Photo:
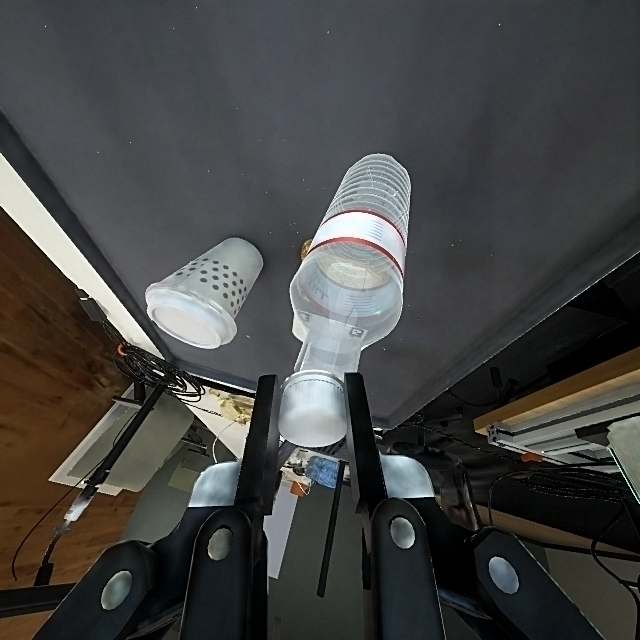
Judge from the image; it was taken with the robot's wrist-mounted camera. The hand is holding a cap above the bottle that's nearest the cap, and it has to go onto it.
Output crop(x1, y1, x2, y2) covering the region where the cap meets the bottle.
crop(260, 340, 380, 460)
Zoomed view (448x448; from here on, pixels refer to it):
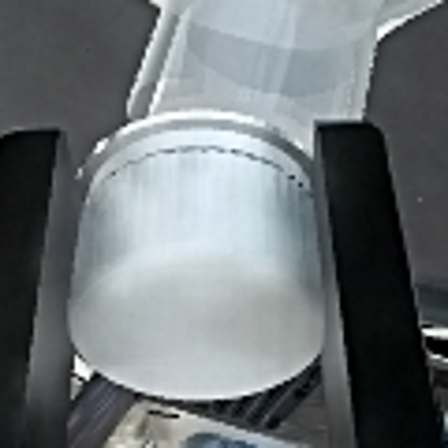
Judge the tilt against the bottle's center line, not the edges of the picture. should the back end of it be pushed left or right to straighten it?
left
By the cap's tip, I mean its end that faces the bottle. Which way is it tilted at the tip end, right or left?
left
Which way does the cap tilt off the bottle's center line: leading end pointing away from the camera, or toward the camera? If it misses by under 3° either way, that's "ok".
Away
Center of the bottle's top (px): (240,147)
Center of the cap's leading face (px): (201,195)
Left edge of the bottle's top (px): (145,121)
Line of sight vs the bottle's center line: 65°
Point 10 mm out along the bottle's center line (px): (218,232)
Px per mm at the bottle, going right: 8.8
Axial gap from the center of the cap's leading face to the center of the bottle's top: 6.5 mm
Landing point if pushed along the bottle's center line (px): (216,141)
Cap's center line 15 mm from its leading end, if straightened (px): (162,335)
